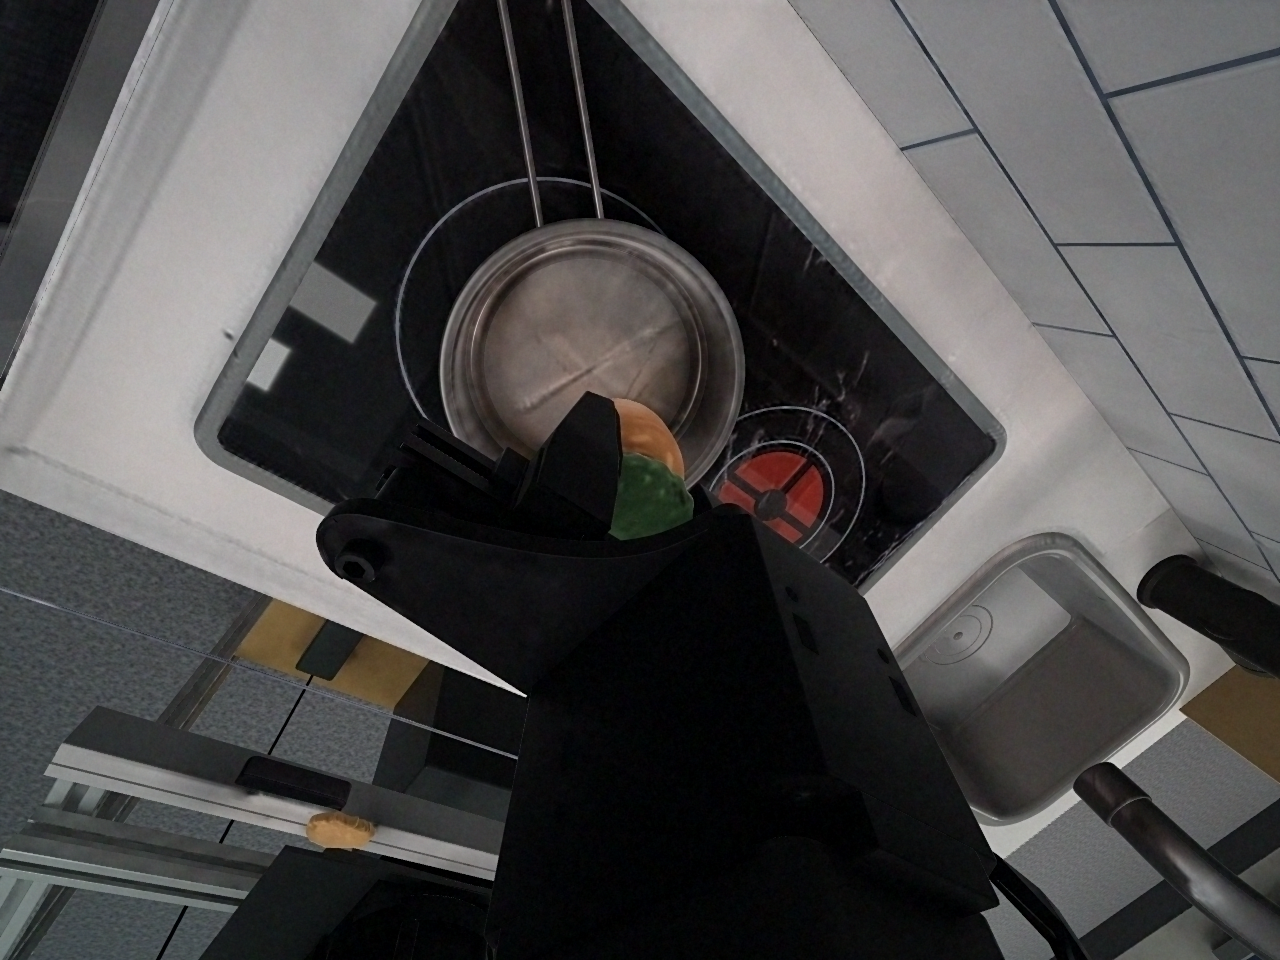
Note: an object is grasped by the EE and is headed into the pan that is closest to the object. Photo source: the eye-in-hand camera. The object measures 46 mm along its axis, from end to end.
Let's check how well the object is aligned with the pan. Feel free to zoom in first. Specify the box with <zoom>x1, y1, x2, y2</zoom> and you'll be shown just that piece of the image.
<zoom>220, 210, 860, 850</zoom>
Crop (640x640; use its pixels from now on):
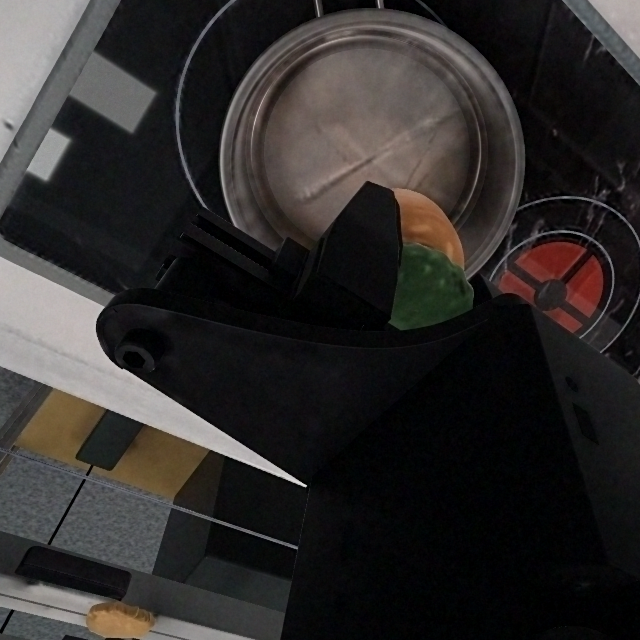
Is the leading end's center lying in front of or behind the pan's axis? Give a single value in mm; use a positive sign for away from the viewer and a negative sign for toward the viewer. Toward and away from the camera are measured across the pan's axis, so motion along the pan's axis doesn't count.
+17.9
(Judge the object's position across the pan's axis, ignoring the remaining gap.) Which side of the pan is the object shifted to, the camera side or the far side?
The far side, 17.9 mm.
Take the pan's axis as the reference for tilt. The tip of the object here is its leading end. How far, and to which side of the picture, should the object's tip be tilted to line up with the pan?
3° to the left
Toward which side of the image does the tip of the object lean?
Right
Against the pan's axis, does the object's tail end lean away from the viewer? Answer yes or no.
no
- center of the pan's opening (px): x=377, y=179
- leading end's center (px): x=395, y=247
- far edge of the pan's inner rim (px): x=424, y=294
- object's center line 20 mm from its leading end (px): x=402, y=274
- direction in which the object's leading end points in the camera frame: [-0.13, -0.40, 0.91]
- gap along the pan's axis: 14.4 mm
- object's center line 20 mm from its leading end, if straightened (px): x=406, y=275
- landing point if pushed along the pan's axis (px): x=389, y=231
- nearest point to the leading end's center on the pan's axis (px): x=383, y=191
